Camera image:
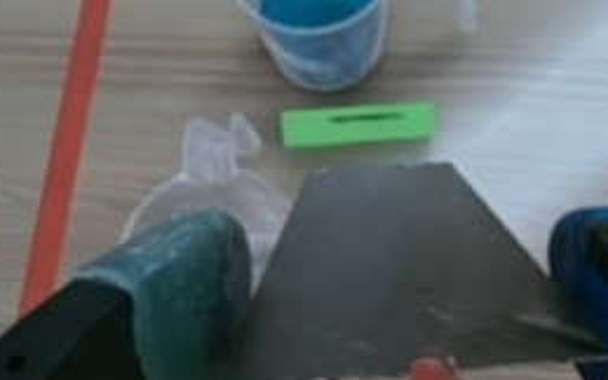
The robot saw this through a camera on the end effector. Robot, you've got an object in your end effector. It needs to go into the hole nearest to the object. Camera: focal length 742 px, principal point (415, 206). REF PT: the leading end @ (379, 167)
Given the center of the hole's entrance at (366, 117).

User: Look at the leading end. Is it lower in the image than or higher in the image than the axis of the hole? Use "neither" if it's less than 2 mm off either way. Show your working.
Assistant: Leading end at (379, 167), hole at (366, 117)
Gap along the axis ≈ 216.1 mm
Pushed straight in, it lands at (376, 142)
Its miss has a component of 24.9 px toward the bottom of the picture
Scale that way ≈ 1.69 px/mm
Offset = 24.9 / 1.69 = 14.7 mm
So: Lower

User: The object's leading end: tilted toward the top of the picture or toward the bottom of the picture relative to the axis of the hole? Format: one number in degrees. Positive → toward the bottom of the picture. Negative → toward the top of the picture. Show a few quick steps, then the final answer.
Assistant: Leading end at (379, 167)
50 mm back along its center line: (389, 196)
If it were straight, that would be at (380, 181)
The difference has a component of 15.2 px toward the bottom of the picture
At about 4.13 px/mm, that's 15.2 / 4.13 = 3.7 mm
Its rear end leans asin(3.7 / 50) = 4° that way, so its leading end points toward the top of the picture
So: -4

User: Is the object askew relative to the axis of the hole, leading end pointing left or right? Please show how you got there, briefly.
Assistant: Leading end at (379, 167)
50 mm back along its center line: (389, 196)
If it were straight, that would be at (380, 181)
The difference has a component of 8.9 px right
At about 4.16 px/mm, that's 8.9 / 4.16 = 2.1 mm
Its rear end leans asin(2.1 / 50) = 2° that way, so its leading end points left
So: Left

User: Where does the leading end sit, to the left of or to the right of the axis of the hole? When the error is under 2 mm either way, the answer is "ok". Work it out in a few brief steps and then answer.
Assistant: Leading end at (379, 167), hole at (366, 117)
Gap along the axis ≈ 216.1 mm
Pushed straight in, it lands at (376, 142)
Its miss has a component of 10.0 px right
Scale that way ≈ 1.69 px/mm
Offset = 10.0 / 1.69 = 5.9 mm
So: Right

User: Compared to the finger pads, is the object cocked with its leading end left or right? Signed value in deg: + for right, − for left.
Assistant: -4
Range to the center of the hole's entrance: 44.4 cm
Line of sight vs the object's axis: 9 degrees
